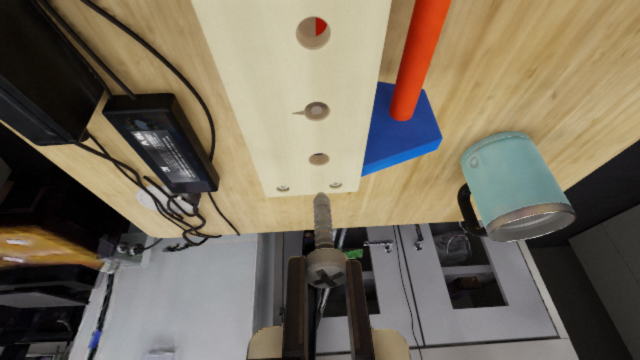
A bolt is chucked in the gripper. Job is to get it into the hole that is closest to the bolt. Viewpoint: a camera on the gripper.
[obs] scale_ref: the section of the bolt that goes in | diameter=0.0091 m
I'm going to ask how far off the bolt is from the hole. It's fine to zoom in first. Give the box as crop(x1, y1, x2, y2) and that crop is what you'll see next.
crop(250, 110, 420, 280)
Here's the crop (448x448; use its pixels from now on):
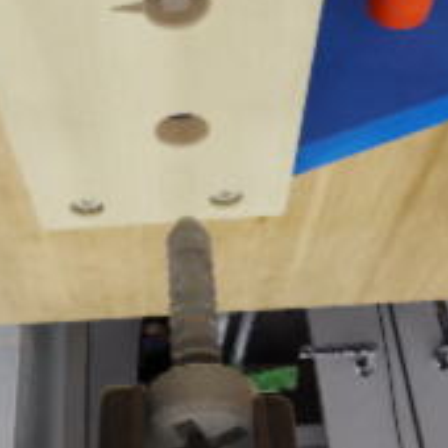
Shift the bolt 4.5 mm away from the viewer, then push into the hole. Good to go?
Not yet. Tilt the bolt's tail end 17° away from the viewer, pivoting on its leading end. Then make that move, and push it straight in.
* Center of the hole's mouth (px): (182, 131)
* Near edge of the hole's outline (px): (181, 115)
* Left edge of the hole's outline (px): (156, 133)
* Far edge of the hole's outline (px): (183, 146)
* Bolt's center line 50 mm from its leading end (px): (203, 443)
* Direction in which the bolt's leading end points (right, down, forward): [-0.05, -0.65, 0.76]
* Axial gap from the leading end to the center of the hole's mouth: 27.9 mm
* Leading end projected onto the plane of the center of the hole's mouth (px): (179, 119)
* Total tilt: 17°
